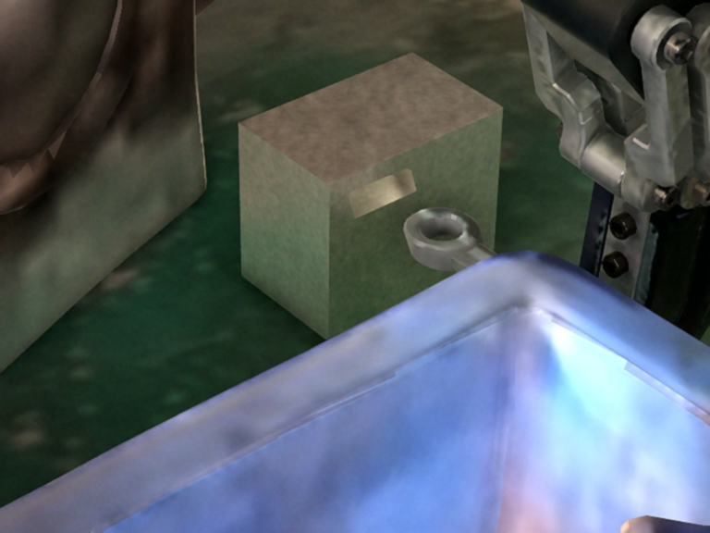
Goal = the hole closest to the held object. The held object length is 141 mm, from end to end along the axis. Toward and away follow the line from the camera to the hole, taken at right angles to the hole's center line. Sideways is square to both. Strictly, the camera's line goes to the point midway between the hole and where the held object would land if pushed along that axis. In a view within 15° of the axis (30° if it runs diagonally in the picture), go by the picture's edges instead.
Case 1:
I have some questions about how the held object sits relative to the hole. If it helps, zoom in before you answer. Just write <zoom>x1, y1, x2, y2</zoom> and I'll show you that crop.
<zoom>320, 150, 510, 340</zoom>
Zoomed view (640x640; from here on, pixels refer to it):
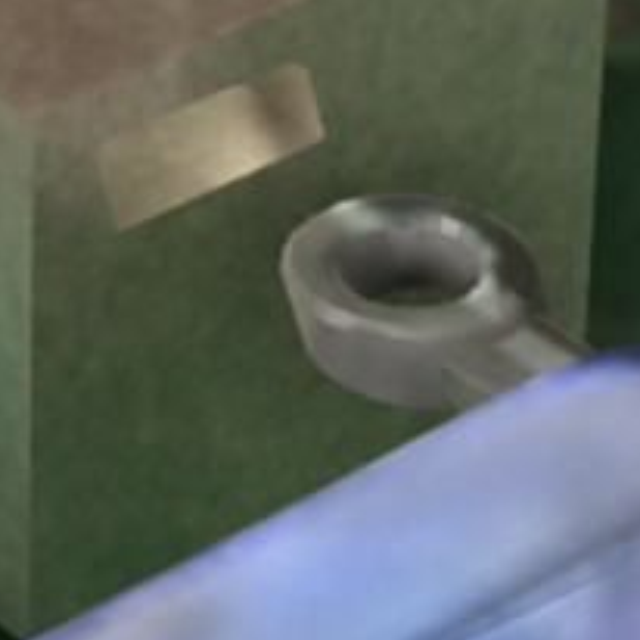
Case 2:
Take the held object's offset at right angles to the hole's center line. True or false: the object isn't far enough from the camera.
False
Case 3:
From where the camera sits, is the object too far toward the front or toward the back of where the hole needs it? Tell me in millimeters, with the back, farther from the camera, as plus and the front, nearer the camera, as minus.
+5.6 mm
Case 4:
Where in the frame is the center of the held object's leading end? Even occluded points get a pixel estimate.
[329, 235]
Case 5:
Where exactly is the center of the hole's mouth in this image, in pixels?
[212, 141]
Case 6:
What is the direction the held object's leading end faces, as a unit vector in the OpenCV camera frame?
[-0.65, -0.46, 0.60]
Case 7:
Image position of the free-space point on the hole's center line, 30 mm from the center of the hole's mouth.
[493, 331]
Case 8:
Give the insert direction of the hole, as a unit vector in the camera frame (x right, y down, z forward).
[-0.63, -0.46, 0.62]
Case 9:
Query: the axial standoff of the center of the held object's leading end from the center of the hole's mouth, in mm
9.2
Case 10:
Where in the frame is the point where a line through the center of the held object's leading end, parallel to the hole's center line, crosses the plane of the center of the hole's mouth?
[246, 178]
